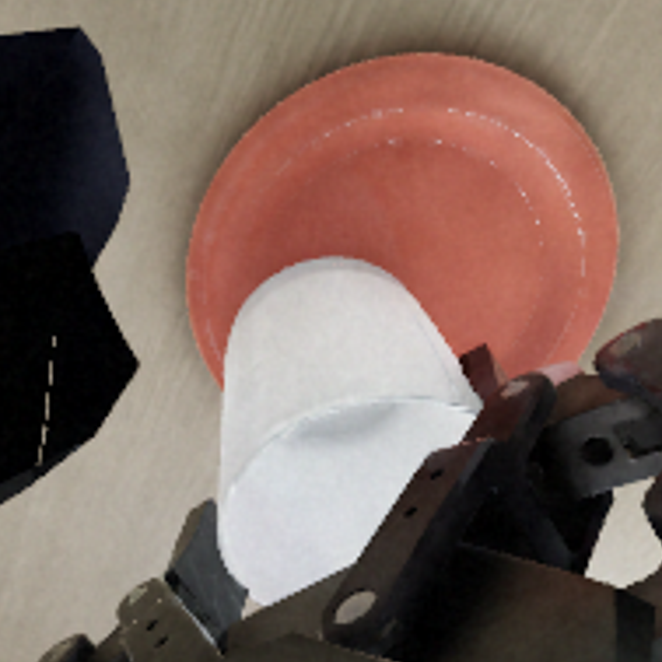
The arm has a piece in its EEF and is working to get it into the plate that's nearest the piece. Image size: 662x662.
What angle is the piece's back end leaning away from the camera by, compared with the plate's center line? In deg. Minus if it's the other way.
+1

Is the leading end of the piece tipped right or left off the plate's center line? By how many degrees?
left, 1°

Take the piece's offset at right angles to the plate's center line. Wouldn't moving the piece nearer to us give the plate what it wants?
Yes

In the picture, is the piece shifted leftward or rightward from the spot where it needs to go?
It's shifted leftward.

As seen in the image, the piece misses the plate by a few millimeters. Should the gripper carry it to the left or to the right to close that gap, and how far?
To the right, 29 mm

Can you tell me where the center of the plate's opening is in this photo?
(404, 300)

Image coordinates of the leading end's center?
(325, 351)

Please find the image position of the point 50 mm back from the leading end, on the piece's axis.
(348, 442)

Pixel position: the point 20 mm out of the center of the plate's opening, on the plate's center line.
(417, 329)

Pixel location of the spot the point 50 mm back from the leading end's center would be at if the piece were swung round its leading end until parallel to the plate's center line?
(344, 440)

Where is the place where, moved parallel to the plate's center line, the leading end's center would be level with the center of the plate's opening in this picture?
(324, 346)
